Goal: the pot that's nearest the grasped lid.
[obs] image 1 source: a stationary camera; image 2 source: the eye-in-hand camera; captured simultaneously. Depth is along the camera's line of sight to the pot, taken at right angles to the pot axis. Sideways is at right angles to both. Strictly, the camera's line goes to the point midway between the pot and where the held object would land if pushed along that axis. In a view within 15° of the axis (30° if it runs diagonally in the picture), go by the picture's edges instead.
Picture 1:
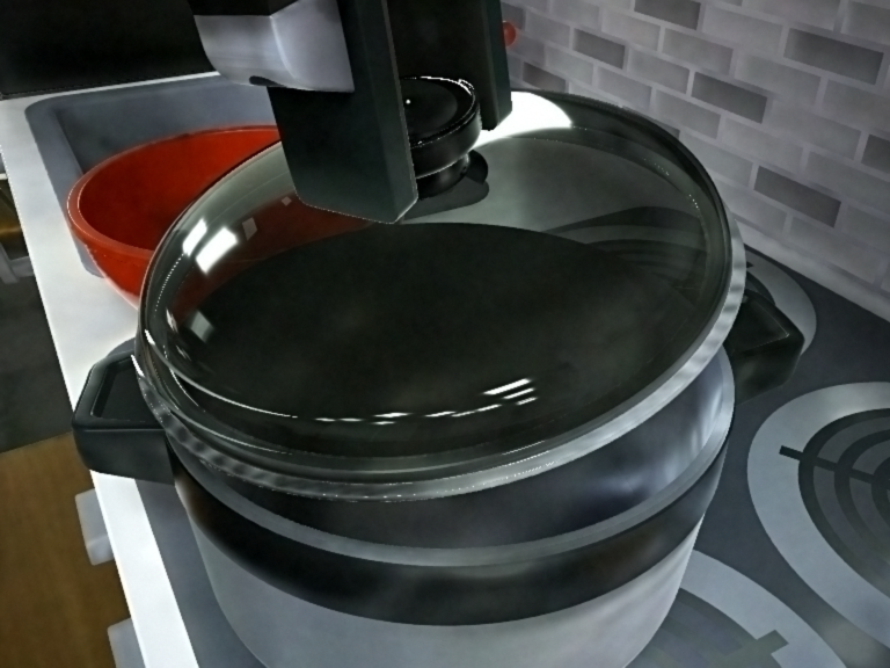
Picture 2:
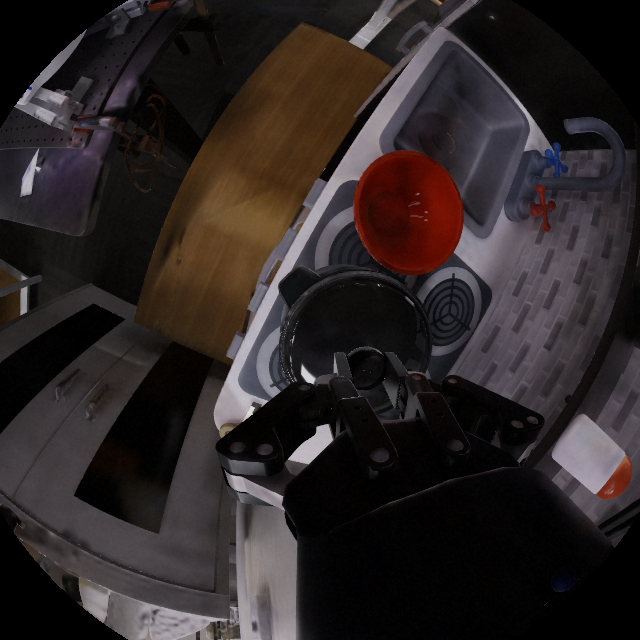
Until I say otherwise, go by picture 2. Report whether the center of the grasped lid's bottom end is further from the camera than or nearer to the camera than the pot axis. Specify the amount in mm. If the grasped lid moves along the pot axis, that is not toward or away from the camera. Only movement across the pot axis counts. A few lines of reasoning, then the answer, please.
Picture 2: leading end at (358, 350), pot at (352, 341)
Picture 1: leading end at (431, 269), pot at (437, 345)
Let g be the gap along the axis, d the offset away from picture 2's camera, and s the offset to the right in picture 2
s ≈ -0.2 mm
In picture 2 it looks 8.4 mm out along the axis: 0.51 g + 0.86 d = 8.4
In picture 1 it looks 15.5 mm out along the axis: 0.83 g + 0.03 d + 0.56 s = 15.5
Solving: g = 18.9 mm, d = -1.4 mm
=> Nearer, 1.4 mm
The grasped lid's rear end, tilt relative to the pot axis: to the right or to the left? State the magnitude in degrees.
Left, 6°
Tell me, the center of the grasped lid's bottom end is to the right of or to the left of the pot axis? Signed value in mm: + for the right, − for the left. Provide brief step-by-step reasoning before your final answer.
Leading end at (358, 350), pot at (352, 341)
Gap along the axis ≈ 18.9 mm
Pushed straight on, it lands at (351, 340)
Its miss has a component of 0.3 px to the left
Scale that way ≈ 1.2 px/mm
Offset = 0.3 / 1.2 = 0.2 mm
=> -0.2
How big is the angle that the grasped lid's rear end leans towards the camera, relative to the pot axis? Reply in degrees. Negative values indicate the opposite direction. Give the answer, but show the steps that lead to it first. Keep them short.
If it were straight, the grasped lid would be seen about 33° from end-on
It's seen about 23° from end-on
Its rear end leans 33 - 23 = 10° nearer to the camera, so its leading end points further from the camera
=> 10
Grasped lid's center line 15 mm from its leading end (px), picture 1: (417, 207)
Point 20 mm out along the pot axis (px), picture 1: (437, 264)
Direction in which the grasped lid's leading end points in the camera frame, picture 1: [0.17, 0.76, 0.63]
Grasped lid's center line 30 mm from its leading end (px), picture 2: (364, 367)
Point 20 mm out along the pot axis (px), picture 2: (359, 352)
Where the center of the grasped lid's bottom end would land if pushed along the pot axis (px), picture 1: (431, 346)
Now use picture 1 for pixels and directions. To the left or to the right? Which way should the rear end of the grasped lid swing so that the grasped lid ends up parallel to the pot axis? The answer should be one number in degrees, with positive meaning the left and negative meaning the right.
-10
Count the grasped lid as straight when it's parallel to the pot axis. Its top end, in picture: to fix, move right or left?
right
